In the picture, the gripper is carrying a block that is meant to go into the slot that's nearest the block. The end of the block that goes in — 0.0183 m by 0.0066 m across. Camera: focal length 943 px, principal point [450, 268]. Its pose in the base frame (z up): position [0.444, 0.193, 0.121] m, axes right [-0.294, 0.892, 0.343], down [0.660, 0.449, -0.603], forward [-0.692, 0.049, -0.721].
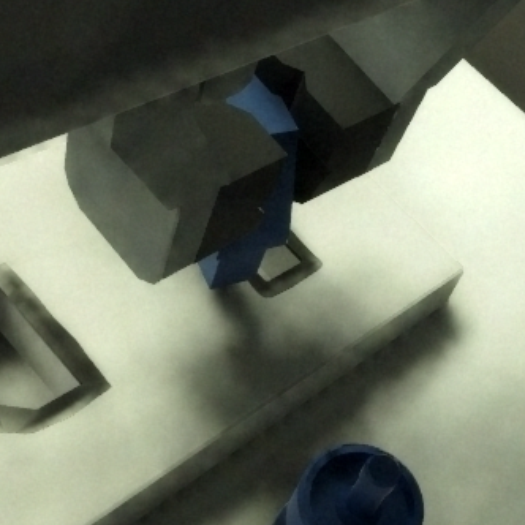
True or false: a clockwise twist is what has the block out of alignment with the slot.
True

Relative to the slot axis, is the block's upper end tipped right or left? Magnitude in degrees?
right, 2 deg

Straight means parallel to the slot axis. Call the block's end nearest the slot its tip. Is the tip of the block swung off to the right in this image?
No.

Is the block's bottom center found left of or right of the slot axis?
left

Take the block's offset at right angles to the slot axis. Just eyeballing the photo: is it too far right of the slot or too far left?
It's too far left.

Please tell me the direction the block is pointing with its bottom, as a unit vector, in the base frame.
[-0.06, -0.06, -1.00]

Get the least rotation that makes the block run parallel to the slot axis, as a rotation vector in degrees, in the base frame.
[3, -3, 0]

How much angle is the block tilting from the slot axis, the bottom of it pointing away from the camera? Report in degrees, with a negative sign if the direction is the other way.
4

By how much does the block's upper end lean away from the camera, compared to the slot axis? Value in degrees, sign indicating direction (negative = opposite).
-4

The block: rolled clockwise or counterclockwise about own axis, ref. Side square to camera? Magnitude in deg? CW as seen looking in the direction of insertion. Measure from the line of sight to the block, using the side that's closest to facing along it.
counterclockwise, 35 deg

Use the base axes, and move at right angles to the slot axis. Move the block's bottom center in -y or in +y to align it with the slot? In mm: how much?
+y, 2.9 mm

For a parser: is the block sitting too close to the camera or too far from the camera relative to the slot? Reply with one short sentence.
It is too close to the camera.

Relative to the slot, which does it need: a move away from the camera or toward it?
away
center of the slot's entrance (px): [242, 227]
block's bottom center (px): [207, 230]
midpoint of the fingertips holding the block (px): [232, 187]
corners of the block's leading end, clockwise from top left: [160, 182], [205, 174], [255, 278], [209, 289]
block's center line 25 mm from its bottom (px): [245, 109]
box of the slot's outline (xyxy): [180, 175, 304, 282]
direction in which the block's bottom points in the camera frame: [-0.38, 0.54, 0.75]
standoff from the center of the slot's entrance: 4.0 mm
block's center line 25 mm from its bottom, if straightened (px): [240, 97]
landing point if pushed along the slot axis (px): [202, 247]
